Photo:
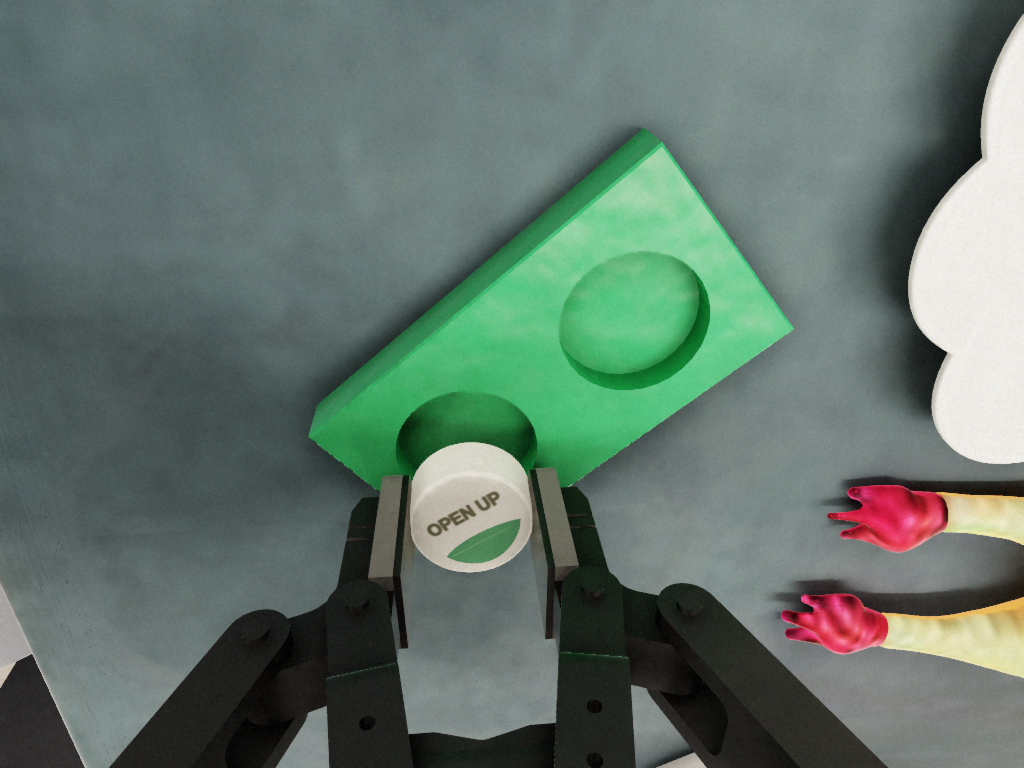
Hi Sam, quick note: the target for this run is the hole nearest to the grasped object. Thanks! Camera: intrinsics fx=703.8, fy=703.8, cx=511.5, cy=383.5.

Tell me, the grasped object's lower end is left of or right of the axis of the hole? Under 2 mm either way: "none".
none
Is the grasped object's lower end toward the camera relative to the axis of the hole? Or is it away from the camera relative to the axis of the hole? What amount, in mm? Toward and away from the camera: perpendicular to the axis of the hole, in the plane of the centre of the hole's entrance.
Away, 11.3 mm
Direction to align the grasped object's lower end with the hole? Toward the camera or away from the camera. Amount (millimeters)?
Toward, 11.3 mm
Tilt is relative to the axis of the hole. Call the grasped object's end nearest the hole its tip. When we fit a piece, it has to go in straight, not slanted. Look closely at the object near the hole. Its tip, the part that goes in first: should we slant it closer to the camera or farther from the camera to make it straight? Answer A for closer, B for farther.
A
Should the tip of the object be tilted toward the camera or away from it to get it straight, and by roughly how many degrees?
Toward the camera, 4°
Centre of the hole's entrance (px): x=467, y=451
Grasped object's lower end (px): x=470, y=492
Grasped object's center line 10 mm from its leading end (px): x=471, y=516
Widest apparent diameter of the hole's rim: 142 px
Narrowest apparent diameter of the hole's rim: 115 px
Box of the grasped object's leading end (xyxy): [410, 441, 529, 540]
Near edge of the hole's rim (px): x=463, y=390
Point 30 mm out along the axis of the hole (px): x=471, y=530
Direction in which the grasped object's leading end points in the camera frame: [-0.08, -0.44, 0.89]
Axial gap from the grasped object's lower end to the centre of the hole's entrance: 3.1 mm
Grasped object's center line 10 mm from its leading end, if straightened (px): x=471, y=518
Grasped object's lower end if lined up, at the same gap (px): x=467, y=458
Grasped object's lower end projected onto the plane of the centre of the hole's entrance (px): x=469, y=485
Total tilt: 4°
